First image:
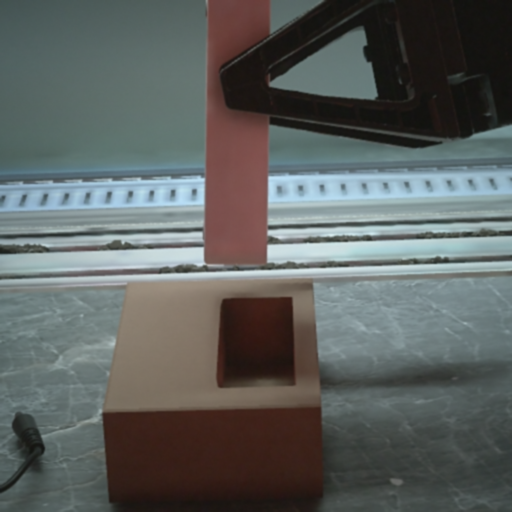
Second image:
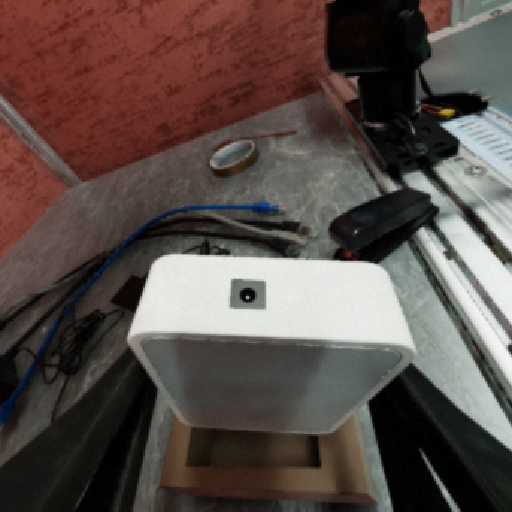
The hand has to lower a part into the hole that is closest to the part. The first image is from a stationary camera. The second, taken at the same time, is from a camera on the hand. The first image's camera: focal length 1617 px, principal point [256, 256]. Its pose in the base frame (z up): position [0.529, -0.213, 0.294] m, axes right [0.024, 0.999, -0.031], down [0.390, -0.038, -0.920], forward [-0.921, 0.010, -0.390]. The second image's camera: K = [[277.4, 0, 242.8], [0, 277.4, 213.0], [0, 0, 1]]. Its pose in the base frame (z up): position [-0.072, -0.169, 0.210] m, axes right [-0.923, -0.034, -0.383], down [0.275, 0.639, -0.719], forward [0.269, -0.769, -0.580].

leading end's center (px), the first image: [236, 264]
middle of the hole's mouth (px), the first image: [256, 339]
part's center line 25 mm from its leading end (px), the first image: [237, 196]
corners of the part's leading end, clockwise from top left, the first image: [203, 264], [209, 263], [266, 264], [267, 265]
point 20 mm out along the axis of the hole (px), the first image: [254, 289]
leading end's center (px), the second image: [256, 403]
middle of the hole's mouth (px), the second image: [249, 433]
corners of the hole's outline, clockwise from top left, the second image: [194, 406], [313, 399], [321, 468], [184, 466]
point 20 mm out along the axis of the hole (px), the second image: [234, 422]
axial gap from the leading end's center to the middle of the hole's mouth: 24 mm
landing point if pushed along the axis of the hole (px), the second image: [272, 417]
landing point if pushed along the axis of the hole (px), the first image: [239, 324]
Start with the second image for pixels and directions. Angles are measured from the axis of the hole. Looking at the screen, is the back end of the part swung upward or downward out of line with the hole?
downward
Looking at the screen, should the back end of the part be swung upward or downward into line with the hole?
upward
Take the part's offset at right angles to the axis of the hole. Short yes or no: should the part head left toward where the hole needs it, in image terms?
Yes
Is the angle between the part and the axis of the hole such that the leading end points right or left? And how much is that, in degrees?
23° left
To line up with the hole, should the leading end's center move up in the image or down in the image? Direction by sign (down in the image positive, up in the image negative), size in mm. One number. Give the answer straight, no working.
6
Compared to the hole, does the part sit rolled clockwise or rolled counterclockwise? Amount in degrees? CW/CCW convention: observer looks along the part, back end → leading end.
0°
